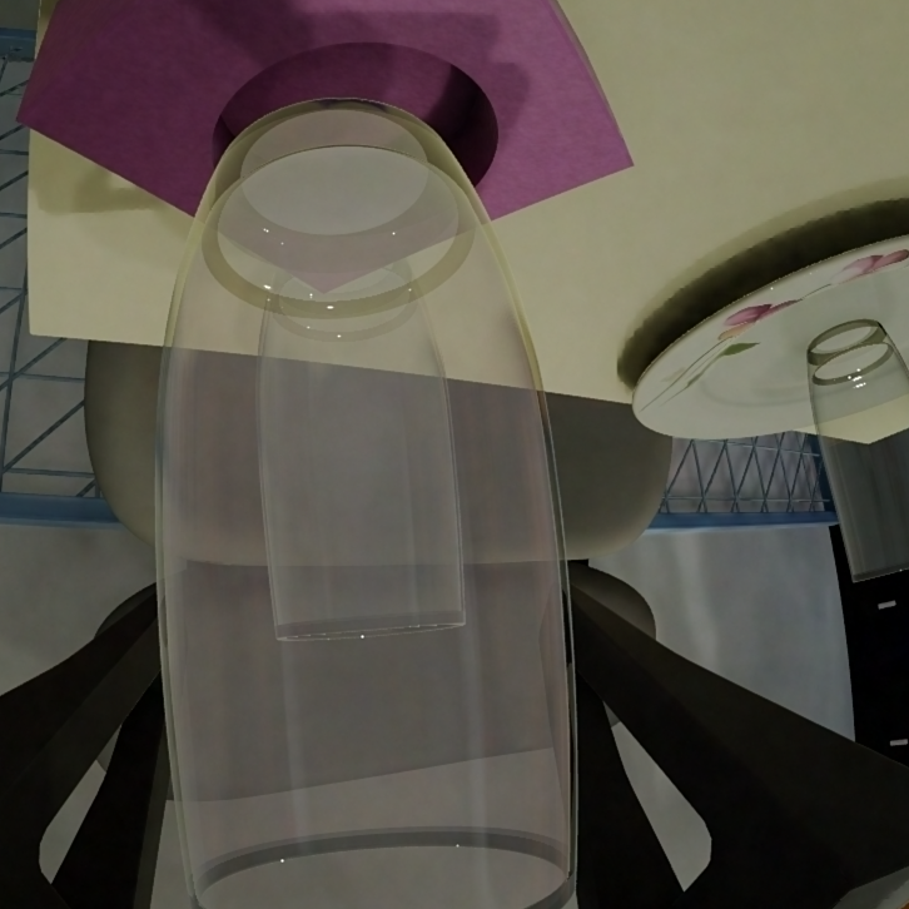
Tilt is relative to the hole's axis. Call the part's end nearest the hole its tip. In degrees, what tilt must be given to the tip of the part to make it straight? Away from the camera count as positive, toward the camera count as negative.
-2°

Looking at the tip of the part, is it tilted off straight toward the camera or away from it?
Away

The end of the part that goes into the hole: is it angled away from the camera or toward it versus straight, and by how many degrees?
Away from the camera, 2°

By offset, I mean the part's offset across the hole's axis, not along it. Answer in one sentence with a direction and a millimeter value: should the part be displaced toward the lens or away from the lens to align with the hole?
It should be displaced 3 mm toward the lens.

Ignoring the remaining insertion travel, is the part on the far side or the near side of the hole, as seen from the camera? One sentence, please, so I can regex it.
It is on the far side.

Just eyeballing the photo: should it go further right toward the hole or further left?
It should go further right.

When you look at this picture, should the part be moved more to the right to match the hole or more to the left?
right
